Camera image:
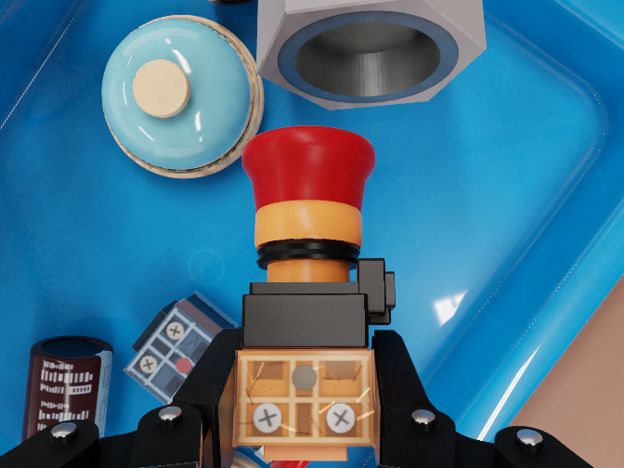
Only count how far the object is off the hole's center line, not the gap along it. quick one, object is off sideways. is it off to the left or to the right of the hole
to the left
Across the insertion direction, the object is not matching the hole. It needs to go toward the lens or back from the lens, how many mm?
Toward the lens, 1.2 mm.
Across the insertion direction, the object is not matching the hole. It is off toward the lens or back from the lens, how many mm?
Back from the lens, 1.2 mm.
